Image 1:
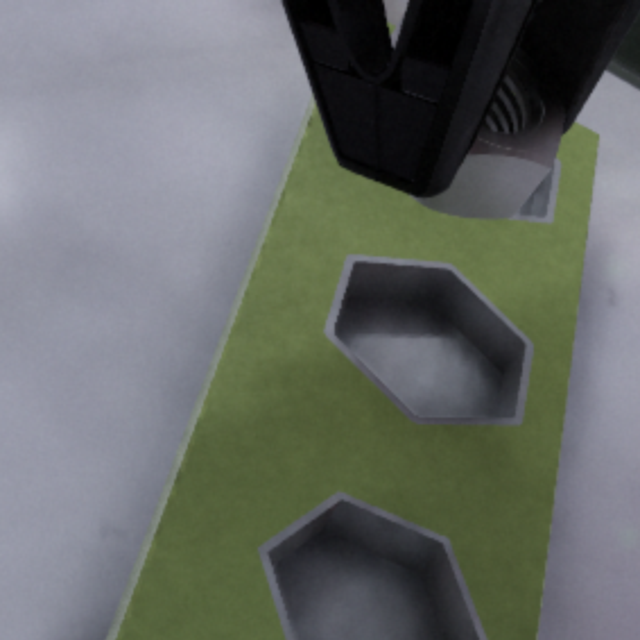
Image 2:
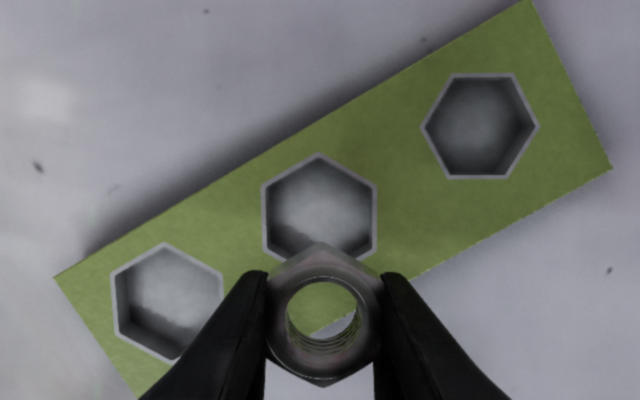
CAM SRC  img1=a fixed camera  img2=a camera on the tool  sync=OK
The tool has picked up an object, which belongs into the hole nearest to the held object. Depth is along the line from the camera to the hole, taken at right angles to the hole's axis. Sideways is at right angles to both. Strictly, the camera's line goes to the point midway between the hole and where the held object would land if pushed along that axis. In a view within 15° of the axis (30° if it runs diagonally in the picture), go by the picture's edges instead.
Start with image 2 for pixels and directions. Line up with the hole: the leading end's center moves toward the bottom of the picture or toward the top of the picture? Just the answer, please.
up
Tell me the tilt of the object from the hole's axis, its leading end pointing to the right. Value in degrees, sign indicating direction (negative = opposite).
-1
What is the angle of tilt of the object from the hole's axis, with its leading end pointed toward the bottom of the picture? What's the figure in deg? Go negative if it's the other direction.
5
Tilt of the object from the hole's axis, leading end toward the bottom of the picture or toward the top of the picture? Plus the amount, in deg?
5° down
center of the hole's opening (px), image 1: (433, 338)
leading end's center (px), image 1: (437, 148)
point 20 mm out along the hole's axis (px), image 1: (499, 239)
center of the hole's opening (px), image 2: (319, 218)
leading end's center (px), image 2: (321, 302)
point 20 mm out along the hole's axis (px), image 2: (318, 236)
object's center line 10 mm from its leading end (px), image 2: (322, 318)
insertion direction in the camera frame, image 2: [0.00, -0.15, 0.99]
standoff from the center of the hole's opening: 2.39 cm
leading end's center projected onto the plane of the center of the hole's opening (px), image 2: (321, 268)
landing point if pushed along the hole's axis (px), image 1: (365, 274)
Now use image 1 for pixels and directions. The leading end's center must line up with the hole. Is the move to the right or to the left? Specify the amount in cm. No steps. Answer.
1.29 cm right
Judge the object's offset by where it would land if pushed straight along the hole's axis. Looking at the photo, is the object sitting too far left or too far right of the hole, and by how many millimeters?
Too far left, 12.9 mm
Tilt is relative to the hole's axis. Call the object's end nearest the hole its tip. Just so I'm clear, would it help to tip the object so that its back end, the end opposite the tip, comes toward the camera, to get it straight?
No
